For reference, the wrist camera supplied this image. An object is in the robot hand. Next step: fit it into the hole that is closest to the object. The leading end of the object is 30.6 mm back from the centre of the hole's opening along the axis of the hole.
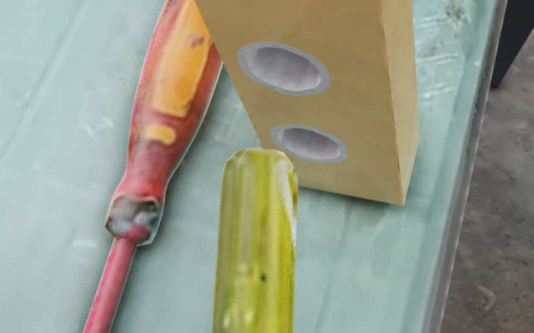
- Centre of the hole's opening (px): (283,69)
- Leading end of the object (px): (260,155)
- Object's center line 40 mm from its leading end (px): (253,316)
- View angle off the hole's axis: 60 deg
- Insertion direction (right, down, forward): [0.29, -0.88, 0.38]
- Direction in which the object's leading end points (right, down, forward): [0.04, -0.96, 0.28]
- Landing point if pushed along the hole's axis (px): (293,55)

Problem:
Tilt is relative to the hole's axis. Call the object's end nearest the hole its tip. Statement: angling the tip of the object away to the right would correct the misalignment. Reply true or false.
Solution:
true

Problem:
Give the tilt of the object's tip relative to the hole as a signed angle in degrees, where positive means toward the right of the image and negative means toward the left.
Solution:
-15°

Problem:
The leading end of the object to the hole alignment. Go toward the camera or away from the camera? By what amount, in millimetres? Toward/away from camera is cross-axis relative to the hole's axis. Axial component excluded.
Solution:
Away, 9.1 mm

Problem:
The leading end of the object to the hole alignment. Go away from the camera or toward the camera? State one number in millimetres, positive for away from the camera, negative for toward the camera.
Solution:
9.1

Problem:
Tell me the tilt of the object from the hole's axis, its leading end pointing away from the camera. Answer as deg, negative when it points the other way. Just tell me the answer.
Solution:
-5

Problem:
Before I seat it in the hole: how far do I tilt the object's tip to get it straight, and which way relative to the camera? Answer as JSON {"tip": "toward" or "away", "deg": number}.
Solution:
{"tip": "away", "deg": 5}

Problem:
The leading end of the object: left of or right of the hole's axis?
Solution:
Right

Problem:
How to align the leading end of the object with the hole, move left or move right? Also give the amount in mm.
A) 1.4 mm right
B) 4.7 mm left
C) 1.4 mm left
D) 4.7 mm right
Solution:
C
